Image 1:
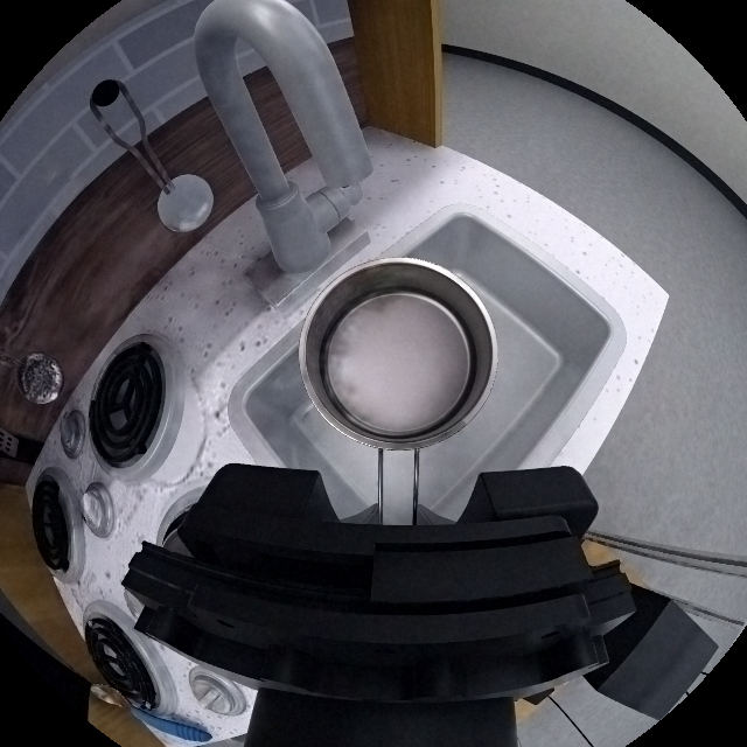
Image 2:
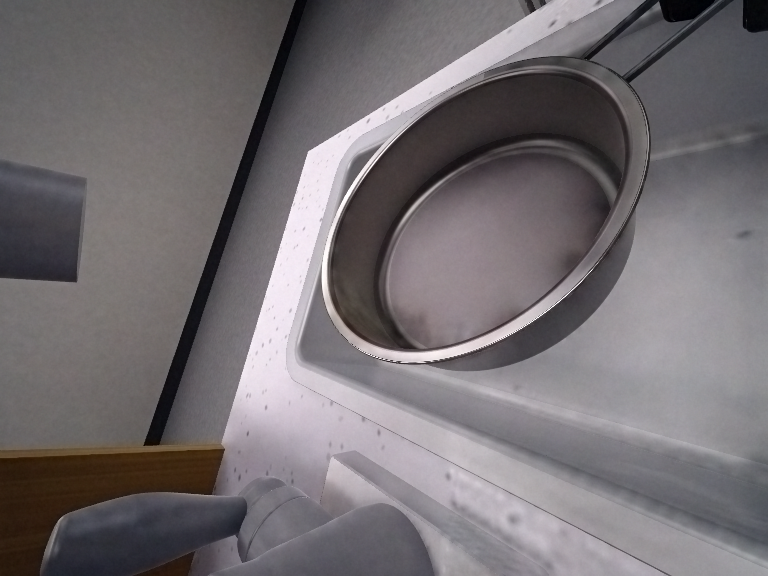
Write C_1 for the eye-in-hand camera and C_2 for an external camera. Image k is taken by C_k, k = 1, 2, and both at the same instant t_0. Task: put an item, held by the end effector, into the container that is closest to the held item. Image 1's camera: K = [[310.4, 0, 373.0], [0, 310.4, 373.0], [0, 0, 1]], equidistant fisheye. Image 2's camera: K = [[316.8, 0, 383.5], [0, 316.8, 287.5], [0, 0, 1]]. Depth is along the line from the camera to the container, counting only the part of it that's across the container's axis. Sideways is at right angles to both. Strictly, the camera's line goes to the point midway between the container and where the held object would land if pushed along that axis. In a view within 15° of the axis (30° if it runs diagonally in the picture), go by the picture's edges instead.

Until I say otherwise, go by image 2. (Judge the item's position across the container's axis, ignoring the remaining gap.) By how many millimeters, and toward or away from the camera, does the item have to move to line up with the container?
28 mm away from the camera.
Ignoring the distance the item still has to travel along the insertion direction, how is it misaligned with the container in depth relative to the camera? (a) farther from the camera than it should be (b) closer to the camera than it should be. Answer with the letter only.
b
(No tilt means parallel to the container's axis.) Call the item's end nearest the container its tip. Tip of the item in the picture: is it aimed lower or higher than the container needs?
lower
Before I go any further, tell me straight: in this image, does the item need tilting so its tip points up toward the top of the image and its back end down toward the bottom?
Yes
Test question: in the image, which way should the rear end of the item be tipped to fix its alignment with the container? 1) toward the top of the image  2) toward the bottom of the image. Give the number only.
2
